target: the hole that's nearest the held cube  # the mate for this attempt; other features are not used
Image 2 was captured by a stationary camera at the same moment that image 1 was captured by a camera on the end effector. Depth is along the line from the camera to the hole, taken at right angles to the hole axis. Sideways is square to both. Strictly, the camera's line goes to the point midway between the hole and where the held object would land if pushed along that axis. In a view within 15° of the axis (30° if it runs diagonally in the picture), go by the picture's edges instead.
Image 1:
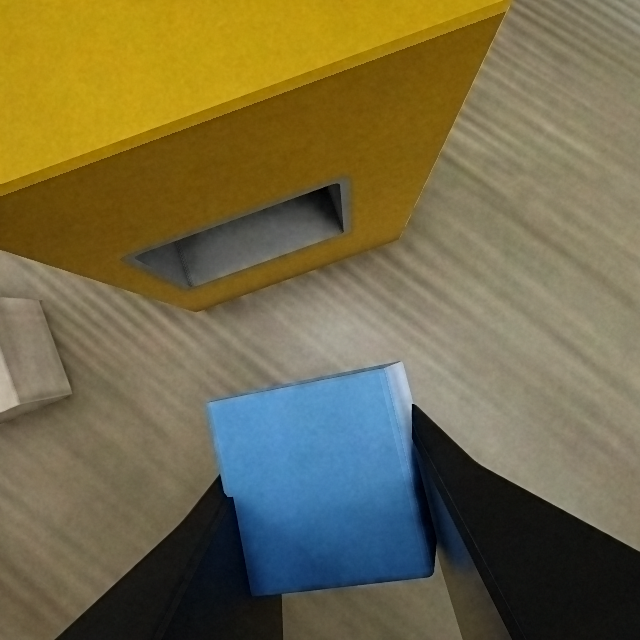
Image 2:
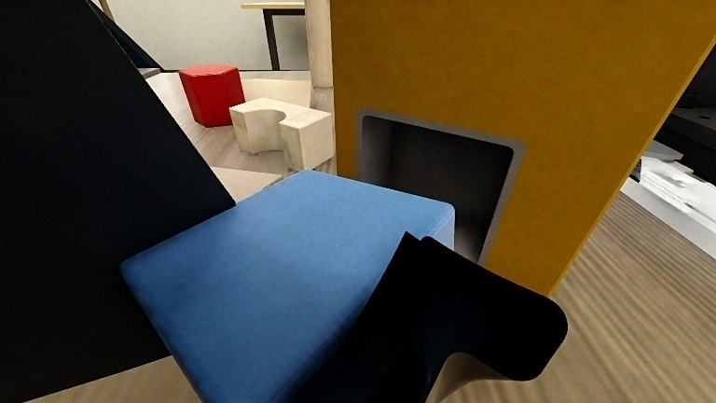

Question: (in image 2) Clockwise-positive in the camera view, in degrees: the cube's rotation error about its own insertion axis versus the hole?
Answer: -11°

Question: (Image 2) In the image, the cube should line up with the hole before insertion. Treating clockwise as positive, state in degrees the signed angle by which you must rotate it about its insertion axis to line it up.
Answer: +11°

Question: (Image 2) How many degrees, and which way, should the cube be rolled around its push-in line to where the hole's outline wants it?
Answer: 11° clockwise.

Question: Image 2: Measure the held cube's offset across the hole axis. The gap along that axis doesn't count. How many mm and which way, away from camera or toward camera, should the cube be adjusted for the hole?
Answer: 4.3 mm away from the camera.

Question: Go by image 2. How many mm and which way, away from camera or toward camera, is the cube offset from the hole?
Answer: 4.3 mm toward the camera.

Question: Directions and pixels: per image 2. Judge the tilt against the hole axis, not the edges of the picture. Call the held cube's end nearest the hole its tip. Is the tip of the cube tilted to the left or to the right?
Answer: The tip is tilted to the right.

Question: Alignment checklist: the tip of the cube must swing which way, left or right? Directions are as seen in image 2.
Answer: left

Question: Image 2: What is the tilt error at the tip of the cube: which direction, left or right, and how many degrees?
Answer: Right, 8°

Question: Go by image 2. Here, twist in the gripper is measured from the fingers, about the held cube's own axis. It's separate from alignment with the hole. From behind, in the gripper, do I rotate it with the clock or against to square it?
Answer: with
